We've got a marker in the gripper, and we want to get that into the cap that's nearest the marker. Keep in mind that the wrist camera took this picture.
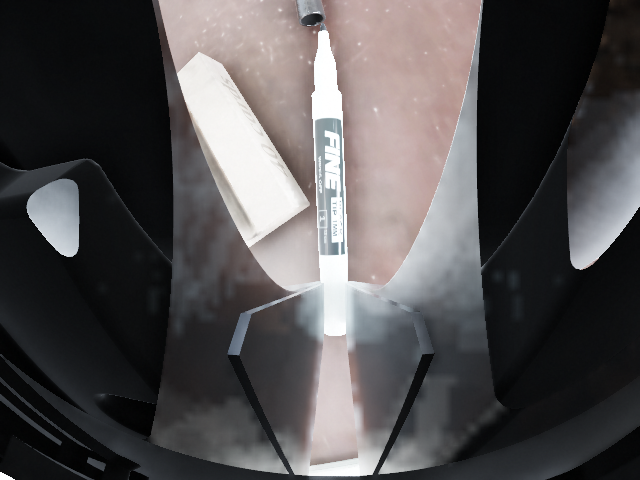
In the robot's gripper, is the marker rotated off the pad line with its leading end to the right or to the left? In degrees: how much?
Left, 1 deg

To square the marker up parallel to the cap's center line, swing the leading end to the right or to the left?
Left

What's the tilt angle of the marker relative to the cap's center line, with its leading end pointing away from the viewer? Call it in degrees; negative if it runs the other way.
4

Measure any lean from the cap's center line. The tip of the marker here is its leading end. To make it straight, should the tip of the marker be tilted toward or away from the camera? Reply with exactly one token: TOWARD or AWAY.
TOWARD

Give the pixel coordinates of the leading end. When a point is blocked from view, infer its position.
(322, 22)

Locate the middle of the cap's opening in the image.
(312, 20)

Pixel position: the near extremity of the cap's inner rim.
(310, 14)

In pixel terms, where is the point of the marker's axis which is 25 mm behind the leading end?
(325, 74)

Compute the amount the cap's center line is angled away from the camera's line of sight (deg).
58 deg

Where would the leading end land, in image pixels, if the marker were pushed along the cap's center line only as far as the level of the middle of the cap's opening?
(321, 18)

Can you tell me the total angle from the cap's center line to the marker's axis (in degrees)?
9 deg
